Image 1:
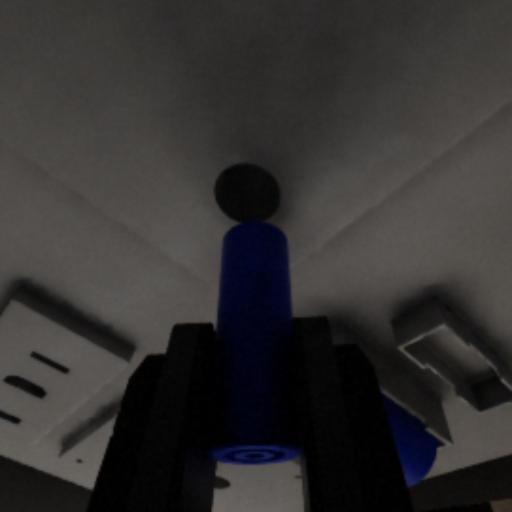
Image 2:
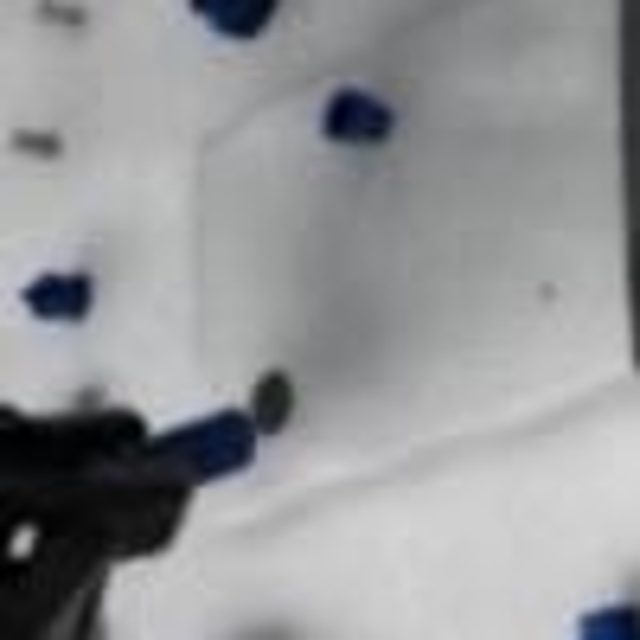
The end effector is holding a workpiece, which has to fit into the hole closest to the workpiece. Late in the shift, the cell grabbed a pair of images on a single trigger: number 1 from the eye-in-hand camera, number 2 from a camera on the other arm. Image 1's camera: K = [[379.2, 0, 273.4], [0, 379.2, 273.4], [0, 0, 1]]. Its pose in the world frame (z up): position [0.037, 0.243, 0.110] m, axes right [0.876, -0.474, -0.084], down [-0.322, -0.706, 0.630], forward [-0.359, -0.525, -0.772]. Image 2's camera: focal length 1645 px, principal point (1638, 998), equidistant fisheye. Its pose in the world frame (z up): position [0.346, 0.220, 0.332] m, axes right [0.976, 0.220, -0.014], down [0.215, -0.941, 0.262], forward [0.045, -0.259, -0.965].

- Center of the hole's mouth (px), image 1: (247, 195)
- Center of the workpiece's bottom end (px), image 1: (255, 243)
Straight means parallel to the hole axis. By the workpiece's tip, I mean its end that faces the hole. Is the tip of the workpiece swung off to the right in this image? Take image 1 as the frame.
No.
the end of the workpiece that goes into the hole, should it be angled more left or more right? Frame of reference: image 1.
right
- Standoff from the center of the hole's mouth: 9.2 mm
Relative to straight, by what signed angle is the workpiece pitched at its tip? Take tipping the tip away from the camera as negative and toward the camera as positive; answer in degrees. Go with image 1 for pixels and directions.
+12°
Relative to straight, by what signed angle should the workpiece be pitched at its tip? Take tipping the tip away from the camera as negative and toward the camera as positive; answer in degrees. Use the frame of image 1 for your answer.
-12°
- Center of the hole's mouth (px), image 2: (270, 403)
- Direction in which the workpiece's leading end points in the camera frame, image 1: [-0.03, -0.80, 0.60]
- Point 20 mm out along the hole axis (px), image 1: (234, 239)
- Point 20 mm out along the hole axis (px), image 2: (215, 402)
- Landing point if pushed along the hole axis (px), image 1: (259, 223)
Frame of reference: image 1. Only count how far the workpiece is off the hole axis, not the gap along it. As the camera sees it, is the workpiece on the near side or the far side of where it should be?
the far side
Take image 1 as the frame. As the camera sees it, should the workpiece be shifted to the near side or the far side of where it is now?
the near side
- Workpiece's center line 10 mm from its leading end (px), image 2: (209, 449)
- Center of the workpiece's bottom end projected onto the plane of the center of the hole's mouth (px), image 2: (263, 438)
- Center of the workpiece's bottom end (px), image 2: (237, 438)
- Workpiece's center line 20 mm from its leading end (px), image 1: (255, 312)
